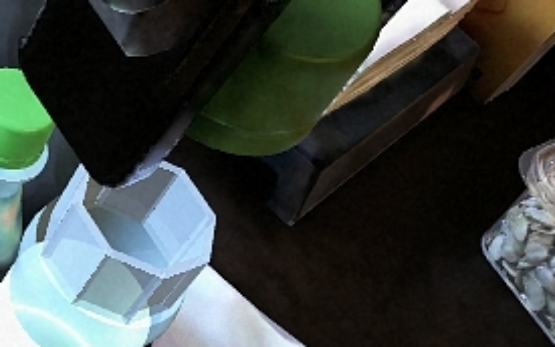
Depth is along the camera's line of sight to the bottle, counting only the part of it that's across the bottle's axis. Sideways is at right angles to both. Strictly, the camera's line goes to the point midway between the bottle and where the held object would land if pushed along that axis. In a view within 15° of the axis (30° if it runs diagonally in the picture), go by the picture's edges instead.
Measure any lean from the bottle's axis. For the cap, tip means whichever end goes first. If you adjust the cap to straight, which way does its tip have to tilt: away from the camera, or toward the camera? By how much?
Toward the camera, 3 degrees
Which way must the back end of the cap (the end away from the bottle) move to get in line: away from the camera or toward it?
Away from the camera
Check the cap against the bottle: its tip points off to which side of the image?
Right
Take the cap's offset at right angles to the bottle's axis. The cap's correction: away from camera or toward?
Toward the camera.
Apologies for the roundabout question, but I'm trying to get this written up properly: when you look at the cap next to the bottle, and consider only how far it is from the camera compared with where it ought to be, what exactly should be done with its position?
Move it closer to the camera
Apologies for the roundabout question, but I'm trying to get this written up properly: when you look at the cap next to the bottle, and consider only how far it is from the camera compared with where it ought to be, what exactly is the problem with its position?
It's too far from the camera
